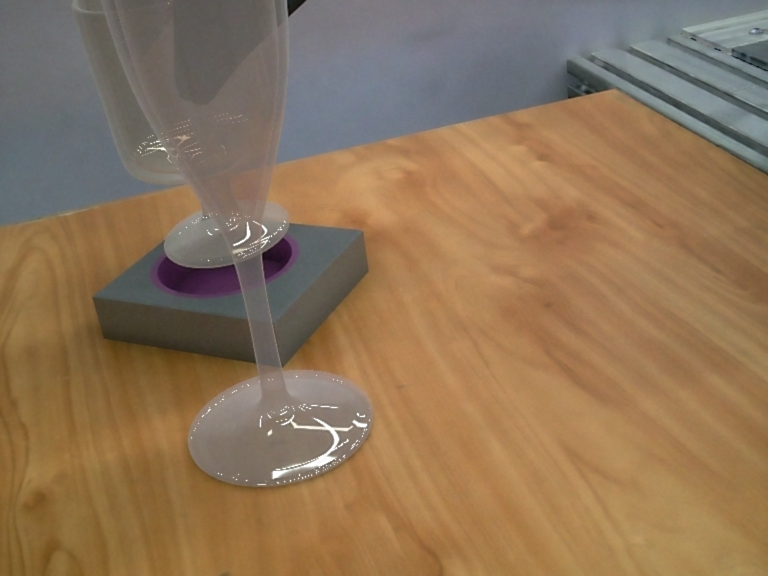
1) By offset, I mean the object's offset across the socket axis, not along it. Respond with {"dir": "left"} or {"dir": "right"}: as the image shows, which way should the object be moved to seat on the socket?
{"dir": "left"}
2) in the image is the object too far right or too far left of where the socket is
too far right
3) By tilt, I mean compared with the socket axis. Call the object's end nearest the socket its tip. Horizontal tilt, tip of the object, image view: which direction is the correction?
Left
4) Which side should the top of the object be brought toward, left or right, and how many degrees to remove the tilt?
Right, 4°
